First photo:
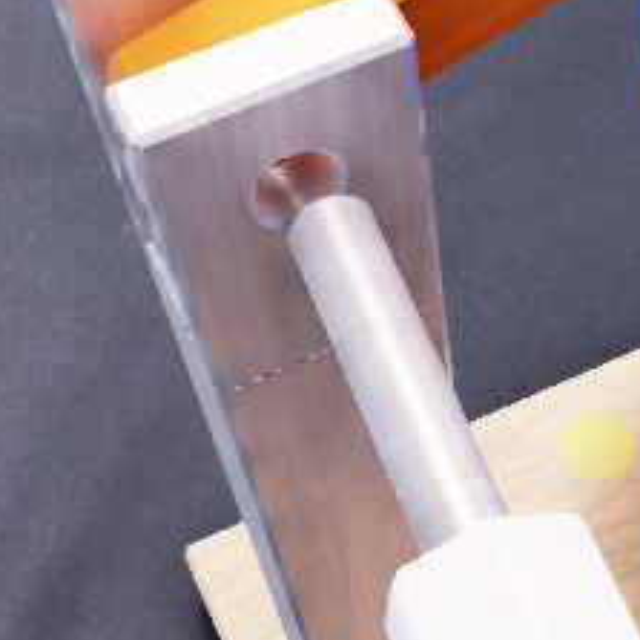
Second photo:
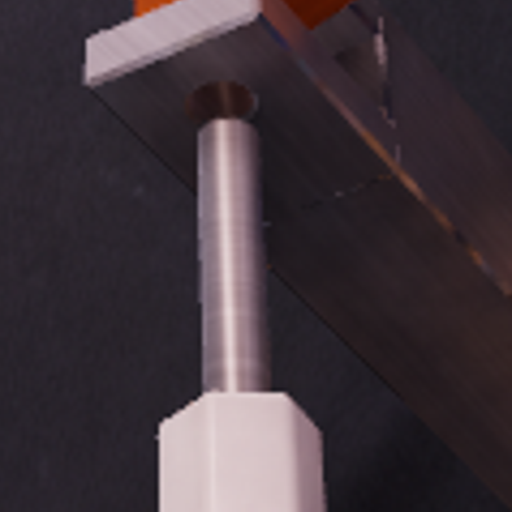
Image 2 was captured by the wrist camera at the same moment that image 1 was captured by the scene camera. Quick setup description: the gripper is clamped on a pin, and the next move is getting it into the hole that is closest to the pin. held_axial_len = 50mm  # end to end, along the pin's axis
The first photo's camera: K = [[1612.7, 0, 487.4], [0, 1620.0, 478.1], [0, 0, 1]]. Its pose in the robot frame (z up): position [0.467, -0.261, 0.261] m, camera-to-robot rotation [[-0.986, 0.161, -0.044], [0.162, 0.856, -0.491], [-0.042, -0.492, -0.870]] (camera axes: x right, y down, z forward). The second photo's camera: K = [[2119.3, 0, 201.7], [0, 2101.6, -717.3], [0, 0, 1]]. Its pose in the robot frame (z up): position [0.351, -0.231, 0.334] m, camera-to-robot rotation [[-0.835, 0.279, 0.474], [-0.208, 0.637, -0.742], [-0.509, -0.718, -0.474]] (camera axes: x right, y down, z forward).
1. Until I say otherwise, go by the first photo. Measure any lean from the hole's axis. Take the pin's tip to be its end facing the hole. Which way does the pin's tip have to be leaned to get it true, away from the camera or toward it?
Away
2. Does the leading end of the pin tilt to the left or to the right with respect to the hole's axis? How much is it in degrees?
4° right
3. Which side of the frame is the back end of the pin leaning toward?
Left
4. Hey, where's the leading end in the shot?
(324, 215)
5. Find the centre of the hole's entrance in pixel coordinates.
(298, 188)
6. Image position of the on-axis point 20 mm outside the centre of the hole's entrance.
(415, 406)
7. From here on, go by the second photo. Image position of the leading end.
(227, 128)
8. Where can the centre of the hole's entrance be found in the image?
(221, 103)
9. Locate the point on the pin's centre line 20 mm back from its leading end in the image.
(235, 331)
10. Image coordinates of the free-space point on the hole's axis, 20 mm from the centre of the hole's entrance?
(229, 290)
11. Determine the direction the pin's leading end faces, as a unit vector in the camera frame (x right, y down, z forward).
[-0.03, -0.61, 0.79]
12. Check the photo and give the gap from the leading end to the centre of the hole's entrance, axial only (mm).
3.2
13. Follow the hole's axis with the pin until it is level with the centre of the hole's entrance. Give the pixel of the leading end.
(226, 100)
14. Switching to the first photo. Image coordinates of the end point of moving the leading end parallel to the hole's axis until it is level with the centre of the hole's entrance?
(307, 183)
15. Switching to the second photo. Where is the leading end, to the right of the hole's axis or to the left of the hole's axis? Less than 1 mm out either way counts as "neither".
neither
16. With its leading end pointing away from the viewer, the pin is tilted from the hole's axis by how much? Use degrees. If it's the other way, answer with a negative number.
-5
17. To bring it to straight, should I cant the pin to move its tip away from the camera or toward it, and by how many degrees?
Tip away from the camera, 5°
